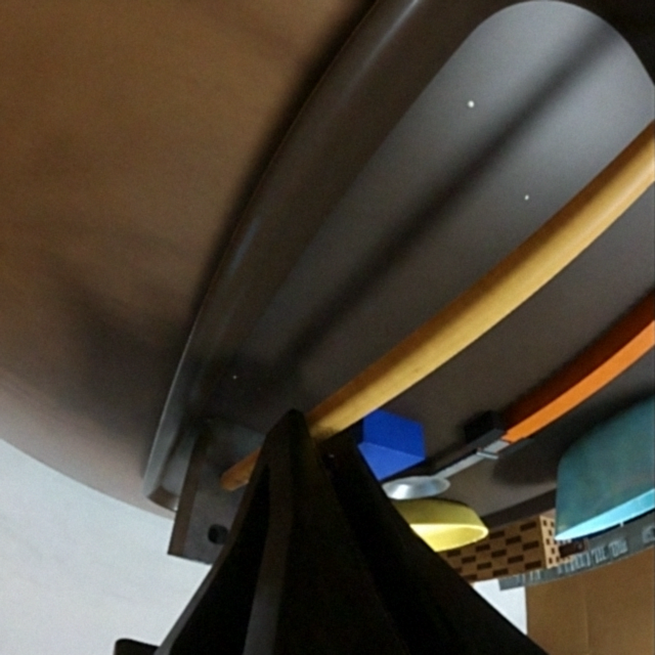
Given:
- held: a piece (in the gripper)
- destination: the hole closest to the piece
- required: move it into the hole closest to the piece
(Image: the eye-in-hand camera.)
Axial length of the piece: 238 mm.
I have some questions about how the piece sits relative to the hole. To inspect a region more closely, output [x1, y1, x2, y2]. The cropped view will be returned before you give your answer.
[190, 410, 300, 520]
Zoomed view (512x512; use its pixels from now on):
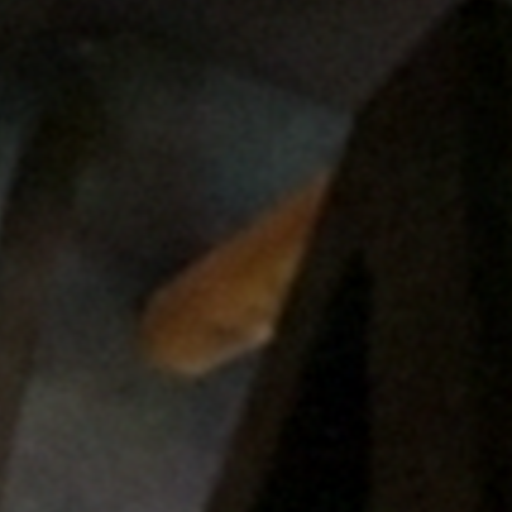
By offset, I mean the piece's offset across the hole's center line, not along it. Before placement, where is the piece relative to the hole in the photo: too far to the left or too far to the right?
It's too far to the left.
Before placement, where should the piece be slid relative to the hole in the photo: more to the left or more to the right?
It should be slid more to the right.
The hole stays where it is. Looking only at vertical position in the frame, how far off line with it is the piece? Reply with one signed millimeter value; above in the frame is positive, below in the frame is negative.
-3.3 mm
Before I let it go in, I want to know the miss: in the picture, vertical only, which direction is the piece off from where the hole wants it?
Down
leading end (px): (174, 335)
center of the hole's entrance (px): (184, 303)
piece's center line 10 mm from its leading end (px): (214, 311)
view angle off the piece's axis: 23°
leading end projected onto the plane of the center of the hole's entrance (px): (172, 336)
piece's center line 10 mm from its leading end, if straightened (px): (213, 312)
